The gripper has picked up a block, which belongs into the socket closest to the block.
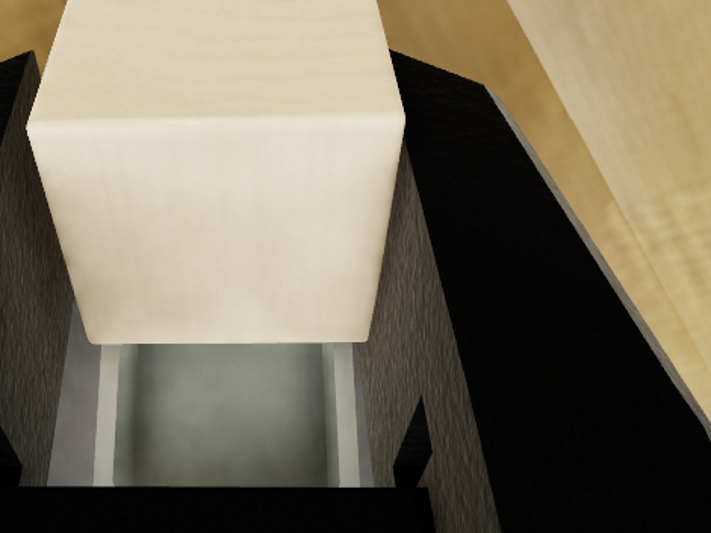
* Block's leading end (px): (229, 242)
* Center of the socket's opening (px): (225, 373)
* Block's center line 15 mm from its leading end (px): (223, 138)
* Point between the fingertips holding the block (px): (224, 159)
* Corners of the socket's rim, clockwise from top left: (123, 269), (329, 268), (340, 490), (112, 487)
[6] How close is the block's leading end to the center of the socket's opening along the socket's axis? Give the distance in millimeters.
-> Unclear from nearly end-on: probably 14 to 25 mm. A look from the side would help.
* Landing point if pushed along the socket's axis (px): (234, 293)
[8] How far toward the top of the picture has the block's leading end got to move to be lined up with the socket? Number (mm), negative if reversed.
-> -11
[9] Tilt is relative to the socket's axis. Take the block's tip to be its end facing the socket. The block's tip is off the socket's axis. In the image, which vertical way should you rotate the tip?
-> Up
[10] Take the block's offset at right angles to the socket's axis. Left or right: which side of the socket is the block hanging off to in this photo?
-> right
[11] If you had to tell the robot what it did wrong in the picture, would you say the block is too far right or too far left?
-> I'd say it's too far right.
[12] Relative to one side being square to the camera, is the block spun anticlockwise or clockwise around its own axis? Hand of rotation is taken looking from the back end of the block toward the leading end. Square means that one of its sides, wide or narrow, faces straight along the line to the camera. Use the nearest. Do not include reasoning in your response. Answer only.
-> Clockwise
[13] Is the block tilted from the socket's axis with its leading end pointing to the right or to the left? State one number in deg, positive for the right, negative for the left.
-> 0
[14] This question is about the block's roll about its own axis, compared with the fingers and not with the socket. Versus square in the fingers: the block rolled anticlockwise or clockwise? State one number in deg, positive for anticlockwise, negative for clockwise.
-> -1
